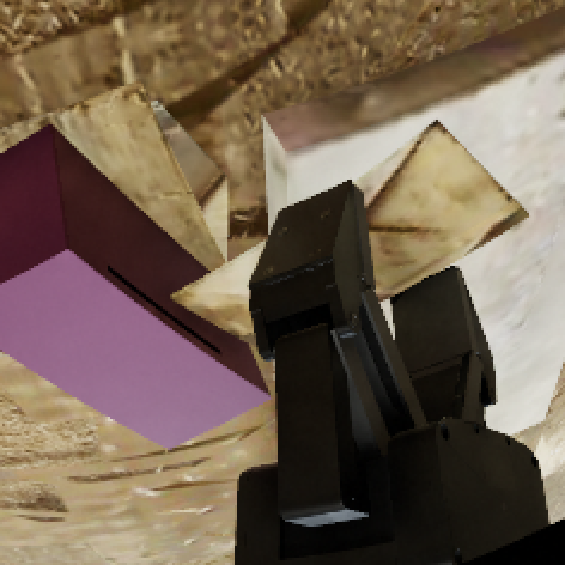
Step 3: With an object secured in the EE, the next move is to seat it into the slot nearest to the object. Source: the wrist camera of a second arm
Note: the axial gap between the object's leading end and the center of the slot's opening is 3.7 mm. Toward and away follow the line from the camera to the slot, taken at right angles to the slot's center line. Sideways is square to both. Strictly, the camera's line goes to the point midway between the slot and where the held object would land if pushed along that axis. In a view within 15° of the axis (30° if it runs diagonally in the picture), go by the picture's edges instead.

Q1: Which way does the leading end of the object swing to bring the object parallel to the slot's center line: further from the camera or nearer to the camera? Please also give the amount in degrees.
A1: Nearer, 11 degrees
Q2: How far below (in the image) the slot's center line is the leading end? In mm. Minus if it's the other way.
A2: 13.4
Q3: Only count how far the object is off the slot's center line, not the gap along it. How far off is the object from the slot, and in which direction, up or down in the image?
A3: 13.4 mm down
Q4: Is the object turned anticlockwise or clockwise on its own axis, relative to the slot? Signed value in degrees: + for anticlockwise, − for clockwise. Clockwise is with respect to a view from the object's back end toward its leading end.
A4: 2
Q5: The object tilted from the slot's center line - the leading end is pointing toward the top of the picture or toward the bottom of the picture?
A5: Up
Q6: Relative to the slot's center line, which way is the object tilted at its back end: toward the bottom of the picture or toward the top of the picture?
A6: Down
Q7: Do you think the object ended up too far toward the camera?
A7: No
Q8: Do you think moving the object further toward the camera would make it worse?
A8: No
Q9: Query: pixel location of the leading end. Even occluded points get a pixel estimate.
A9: [221, 327]
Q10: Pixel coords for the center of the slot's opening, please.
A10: [168, 315]
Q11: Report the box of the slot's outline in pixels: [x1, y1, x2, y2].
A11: [106, 264, 222, 356]
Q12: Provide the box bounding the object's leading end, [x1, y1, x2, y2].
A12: [169, 295, 267, 353]
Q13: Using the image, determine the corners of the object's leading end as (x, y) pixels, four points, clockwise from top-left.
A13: [169, 295], [266, 349], [267, 353], [170, 300]
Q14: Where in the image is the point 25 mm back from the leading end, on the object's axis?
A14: [280, 299]
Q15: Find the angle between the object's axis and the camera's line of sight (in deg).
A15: 64 degrees
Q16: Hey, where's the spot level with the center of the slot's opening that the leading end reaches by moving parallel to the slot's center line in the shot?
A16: [212, 332]
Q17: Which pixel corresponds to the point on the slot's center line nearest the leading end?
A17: [178, 310]
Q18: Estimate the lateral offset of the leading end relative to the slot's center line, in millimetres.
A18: 34.7 mm
